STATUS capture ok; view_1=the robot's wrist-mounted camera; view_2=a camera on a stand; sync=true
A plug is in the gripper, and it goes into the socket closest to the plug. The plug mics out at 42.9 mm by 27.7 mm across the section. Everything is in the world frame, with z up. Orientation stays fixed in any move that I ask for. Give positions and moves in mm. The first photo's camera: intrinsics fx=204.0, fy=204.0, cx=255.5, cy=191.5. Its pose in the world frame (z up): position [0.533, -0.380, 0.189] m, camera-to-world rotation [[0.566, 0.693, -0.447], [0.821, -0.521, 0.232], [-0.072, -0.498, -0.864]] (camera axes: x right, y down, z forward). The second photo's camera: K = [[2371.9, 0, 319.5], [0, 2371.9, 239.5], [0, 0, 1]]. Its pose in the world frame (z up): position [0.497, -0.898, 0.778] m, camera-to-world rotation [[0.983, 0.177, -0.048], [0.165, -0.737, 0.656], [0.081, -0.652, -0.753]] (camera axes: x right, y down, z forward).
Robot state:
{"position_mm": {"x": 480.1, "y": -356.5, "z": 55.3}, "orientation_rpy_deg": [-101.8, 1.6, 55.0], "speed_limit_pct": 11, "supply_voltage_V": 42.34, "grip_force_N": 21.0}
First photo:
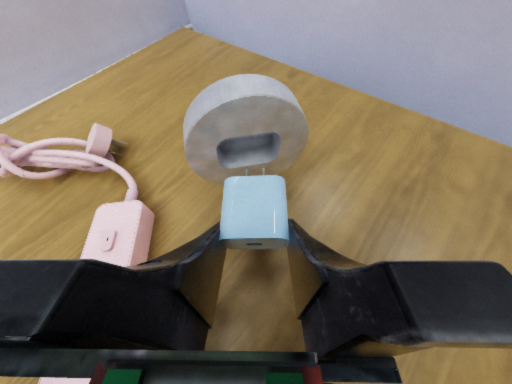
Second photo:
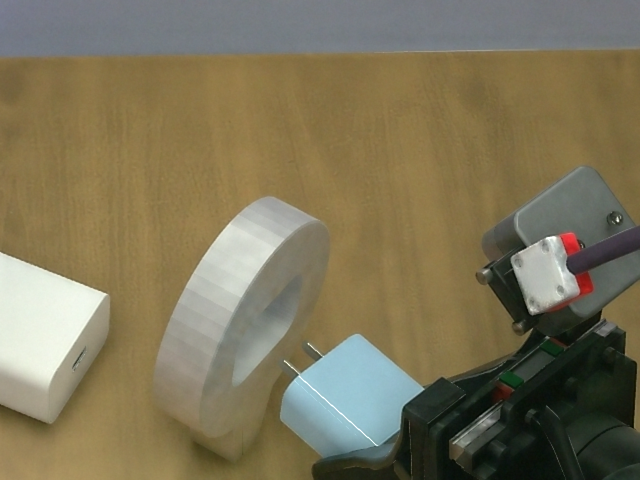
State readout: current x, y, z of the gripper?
{"x": 480.1, "y": -356.5, "z": 55.3}
